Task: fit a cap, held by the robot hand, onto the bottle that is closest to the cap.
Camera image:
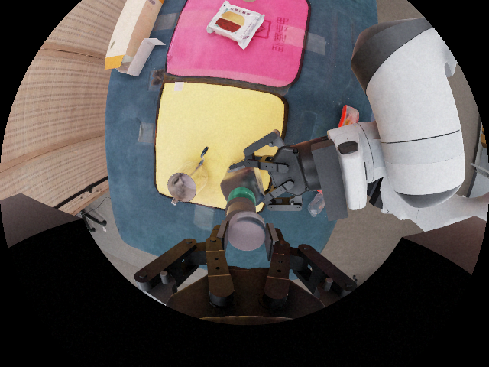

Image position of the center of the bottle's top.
(239, 222)
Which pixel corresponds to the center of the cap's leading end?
(247, 226)
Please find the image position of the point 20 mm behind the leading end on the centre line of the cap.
(246, 237)
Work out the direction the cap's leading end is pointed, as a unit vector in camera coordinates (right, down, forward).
[0.03, -0.34, 0.94]
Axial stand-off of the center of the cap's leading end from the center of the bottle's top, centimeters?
0.33 cm
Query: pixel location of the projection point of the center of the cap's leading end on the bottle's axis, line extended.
(239, 223)
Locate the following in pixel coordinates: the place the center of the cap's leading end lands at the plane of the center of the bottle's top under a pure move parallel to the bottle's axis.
(247, 224)
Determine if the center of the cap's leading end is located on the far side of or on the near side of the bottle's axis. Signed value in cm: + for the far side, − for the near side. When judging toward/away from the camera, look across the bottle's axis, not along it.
0.22
